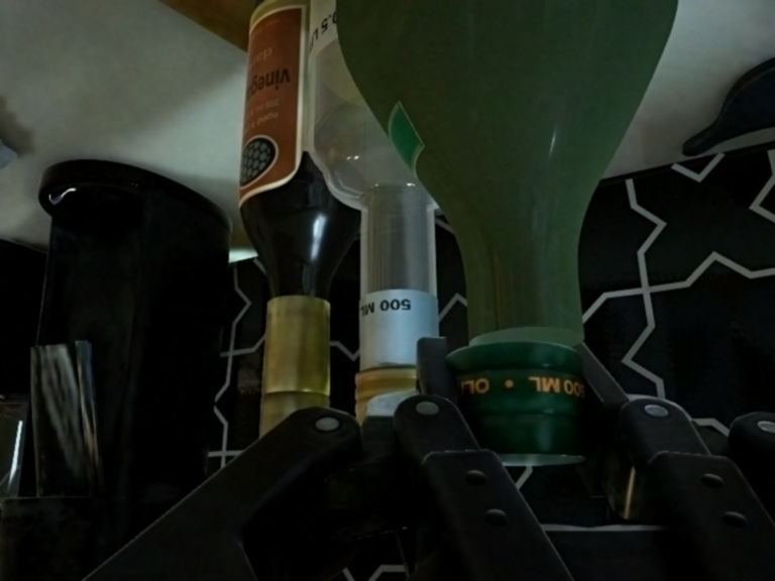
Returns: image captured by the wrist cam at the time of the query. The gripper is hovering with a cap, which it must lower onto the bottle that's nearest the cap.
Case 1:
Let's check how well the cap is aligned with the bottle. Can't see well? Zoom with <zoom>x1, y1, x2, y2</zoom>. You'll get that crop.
<zoom>390, 240, 650, 500</zoom>
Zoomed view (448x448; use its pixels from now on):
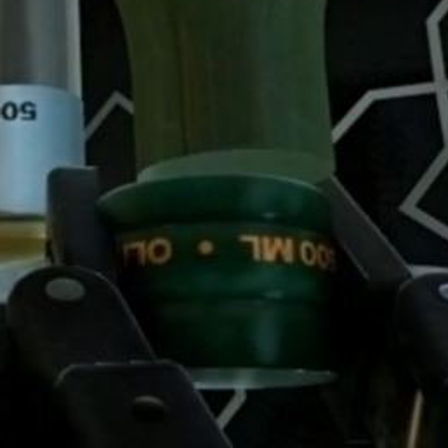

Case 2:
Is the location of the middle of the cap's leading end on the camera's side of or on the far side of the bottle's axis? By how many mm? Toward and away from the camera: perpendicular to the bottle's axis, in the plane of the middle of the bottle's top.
4 mm to the far side

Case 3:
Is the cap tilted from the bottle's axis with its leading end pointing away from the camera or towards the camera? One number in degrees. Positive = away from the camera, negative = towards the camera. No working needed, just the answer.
1

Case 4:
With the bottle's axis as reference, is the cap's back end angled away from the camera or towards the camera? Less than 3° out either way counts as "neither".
neither

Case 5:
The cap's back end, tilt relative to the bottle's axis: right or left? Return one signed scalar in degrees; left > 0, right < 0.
1

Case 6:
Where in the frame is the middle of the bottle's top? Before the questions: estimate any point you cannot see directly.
[234, 175]

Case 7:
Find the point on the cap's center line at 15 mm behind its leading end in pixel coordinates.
[215, 314]

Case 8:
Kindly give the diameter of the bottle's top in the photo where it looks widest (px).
201

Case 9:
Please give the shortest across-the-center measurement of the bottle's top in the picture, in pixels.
47

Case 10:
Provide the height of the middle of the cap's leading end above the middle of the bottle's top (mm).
2

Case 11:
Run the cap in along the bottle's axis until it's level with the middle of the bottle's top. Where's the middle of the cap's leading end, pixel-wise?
[208, 184]
